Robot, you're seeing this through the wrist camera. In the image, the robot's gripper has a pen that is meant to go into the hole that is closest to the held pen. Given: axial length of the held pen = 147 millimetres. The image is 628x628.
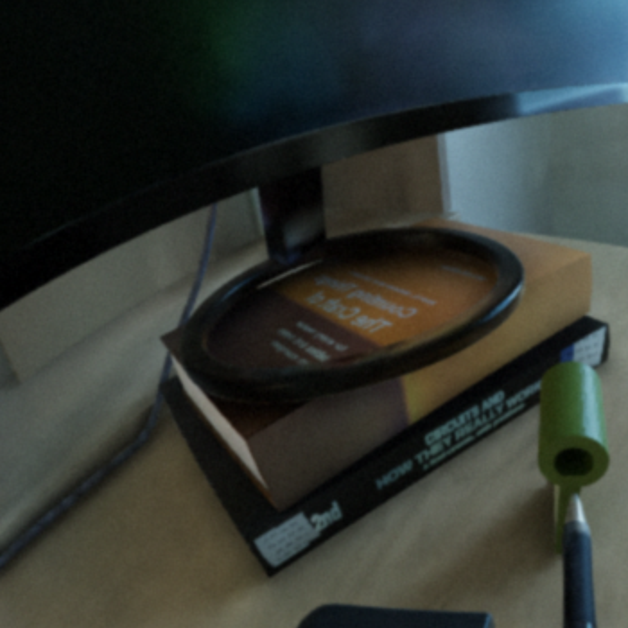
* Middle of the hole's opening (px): (573, 463)
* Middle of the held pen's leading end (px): (574, 495)
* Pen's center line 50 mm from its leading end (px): (576, 608)
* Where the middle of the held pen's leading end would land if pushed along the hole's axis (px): (574, 481)
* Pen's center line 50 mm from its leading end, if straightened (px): (578, 605)

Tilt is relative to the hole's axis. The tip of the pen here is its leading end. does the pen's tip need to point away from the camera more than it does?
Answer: yes

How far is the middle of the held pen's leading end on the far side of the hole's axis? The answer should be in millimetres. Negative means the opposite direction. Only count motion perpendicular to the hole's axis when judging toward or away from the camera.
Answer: 9.9

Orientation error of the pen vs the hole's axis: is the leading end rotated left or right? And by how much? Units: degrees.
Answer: Right, 0.9 deg
